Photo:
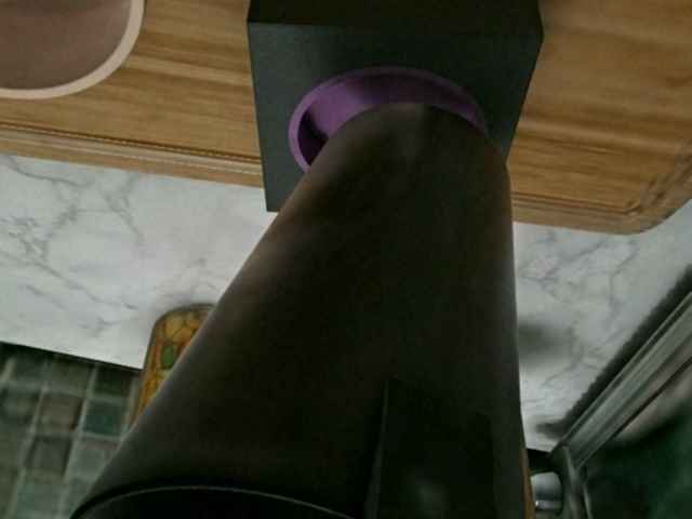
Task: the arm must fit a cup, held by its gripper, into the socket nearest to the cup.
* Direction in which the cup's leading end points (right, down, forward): [0.22, -0.58, 0.79]
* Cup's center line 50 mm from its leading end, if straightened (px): (414, 299)
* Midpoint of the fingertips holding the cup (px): (419, 402)
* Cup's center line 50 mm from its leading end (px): (389, 263)
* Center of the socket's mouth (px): (387, 141)
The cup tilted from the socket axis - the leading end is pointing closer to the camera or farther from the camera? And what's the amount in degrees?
Farther, 19°
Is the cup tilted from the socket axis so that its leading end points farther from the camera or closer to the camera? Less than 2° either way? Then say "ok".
Farther
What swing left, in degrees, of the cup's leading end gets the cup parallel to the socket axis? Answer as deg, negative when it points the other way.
9
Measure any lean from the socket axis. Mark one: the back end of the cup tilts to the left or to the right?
left
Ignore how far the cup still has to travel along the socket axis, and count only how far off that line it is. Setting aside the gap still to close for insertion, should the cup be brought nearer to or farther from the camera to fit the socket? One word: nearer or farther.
farther
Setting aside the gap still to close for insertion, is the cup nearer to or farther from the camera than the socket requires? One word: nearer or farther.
nearer
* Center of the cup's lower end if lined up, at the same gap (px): (387, 206)
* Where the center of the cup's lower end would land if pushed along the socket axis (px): (411, 120)
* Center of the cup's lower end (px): (412, 186)
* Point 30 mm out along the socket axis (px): (387, 196)
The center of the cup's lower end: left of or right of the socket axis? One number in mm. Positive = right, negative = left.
9.7
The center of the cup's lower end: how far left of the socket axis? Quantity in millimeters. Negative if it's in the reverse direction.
-9.7
